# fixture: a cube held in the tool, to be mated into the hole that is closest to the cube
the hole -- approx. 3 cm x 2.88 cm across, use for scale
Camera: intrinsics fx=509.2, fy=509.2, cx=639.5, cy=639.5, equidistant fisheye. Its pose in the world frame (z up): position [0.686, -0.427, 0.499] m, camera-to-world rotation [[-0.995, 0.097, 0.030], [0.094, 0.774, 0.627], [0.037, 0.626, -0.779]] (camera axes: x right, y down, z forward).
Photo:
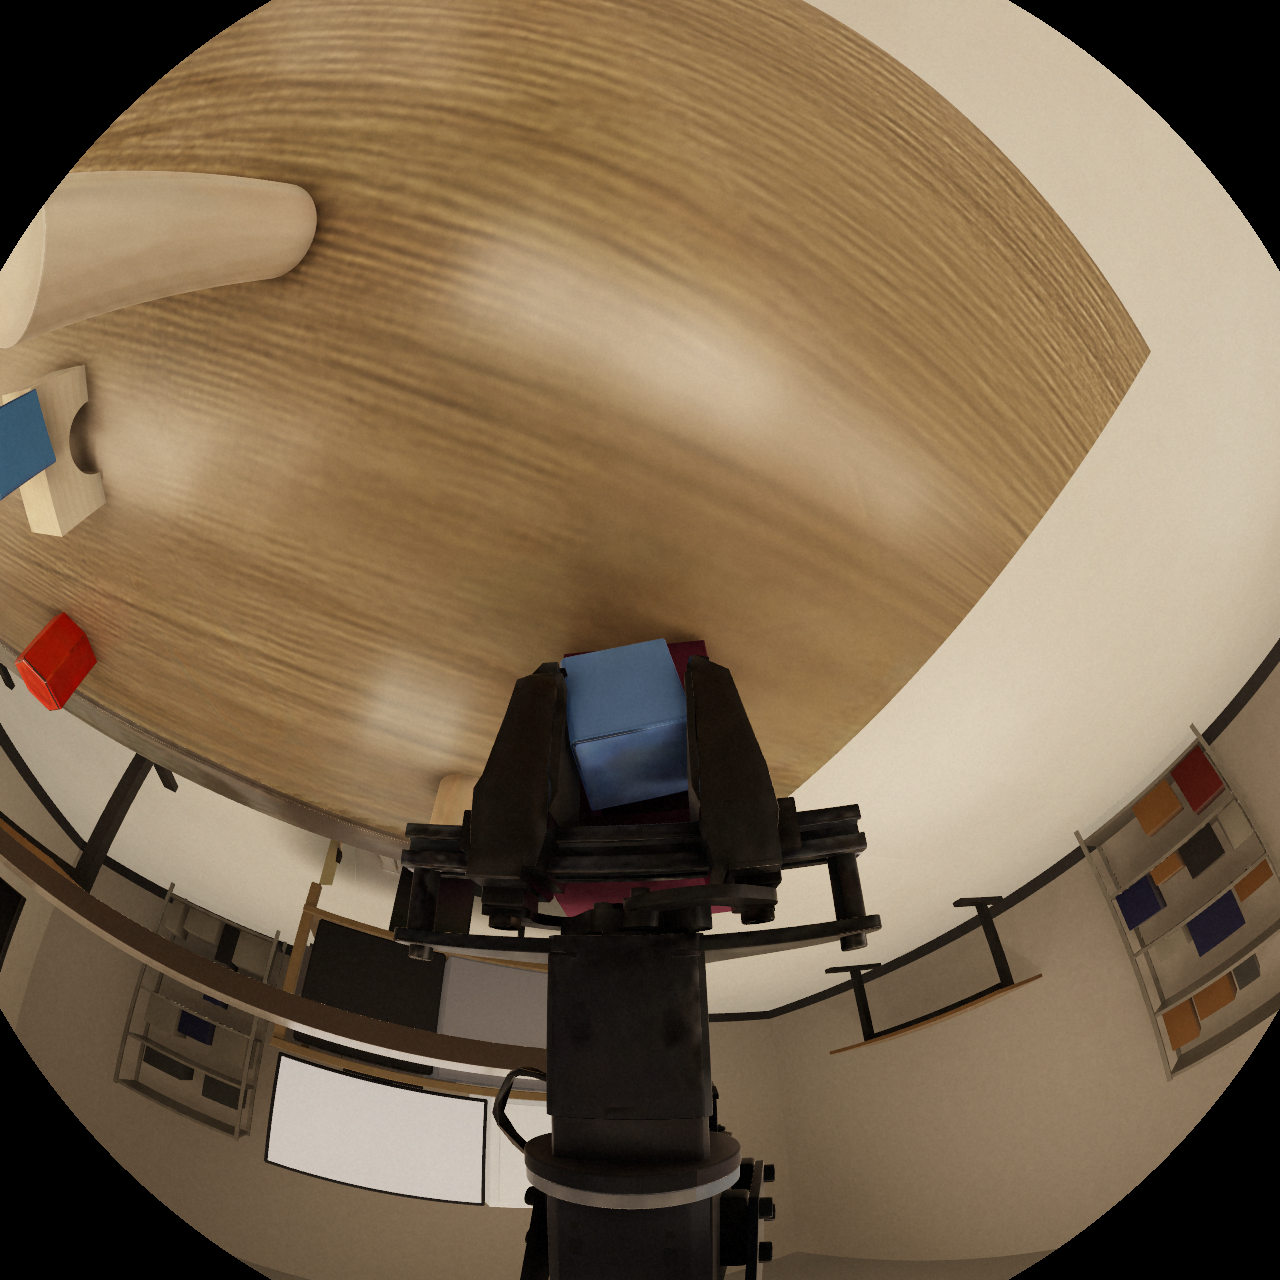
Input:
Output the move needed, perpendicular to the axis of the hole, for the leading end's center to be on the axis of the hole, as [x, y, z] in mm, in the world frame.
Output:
[-2.5, 0.0, 0.9]

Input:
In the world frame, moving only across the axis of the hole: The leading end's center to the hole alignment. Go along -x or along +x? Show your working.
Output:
Move right ≈ 2.4 mm, along [-1.00, 0.00, -0.09]
Move farther from the camera ≈ -1.1 mm, along [0.09, 0.00, -1.00]
x: 2.4 × -1.0 + -1.1 × 0.09 = -2.5 mm
Final answer: -x

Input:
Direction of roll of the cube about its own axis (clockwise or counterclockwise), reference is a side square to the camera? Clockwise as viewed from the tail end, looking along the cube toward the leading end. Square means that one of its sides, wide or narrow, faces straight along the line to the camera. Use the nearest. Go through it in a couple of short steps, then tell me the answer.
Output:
Across its leading end, its midline runs from (584, 769) to (682, 748)
Square to the camera, that would run from (584, 768) to (682, 750)
So it's rolled about 2° counterclockwise
Final answer: Counterclockwise

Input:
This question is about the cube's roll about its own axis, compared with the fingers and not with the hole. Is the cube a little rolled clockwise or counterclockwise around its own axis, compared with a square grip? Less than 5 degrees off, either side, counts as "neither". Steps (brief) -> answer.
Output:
Across its leading end, its midline runs from (584, 769) to (682, 748)
Square in the fingers, that would run from (584, 762) to (684, 755)
So it's rolled about 11° counterclockwise
Final answer: Counterclockwise

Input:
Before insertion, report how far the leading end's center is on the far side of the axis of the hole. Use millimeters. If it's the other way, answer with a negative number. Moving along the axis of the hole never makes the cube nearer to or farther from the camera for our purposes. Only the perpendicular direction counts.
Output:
1.1

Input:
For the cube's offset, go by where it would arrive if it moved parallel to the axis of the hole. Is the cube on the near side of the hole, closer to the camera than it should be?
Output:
No

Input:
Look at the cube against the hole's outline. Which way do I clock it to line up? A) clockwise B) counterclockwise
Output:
A

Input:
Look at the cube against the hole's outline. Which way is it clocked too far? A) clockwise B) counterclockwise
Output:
B

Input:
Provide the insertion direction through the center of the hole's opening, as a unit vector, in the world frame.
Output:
[0.00, 1.00, 0.00]

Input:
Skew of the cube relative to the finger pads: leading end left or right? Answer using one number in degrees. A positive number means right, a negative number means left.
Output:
1

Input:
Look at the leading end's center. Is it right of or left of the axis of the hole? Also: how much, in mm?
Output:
2.4 mm left

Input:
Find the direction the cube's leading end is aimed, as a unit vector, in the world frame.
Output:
[-0.01, 1.00, -0.01]
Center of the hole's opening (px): (643, 768)
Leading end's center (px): (633, 759)
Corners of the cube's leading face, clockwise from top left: (579, 731), (670, 712), (696, 789), (591, 812)
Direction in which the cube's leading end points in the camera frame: [0.10, 0.76, 0.64]
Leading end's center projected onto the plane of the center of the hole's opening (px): (635, 766)
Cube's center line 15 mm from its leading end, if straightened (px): (627, 724)
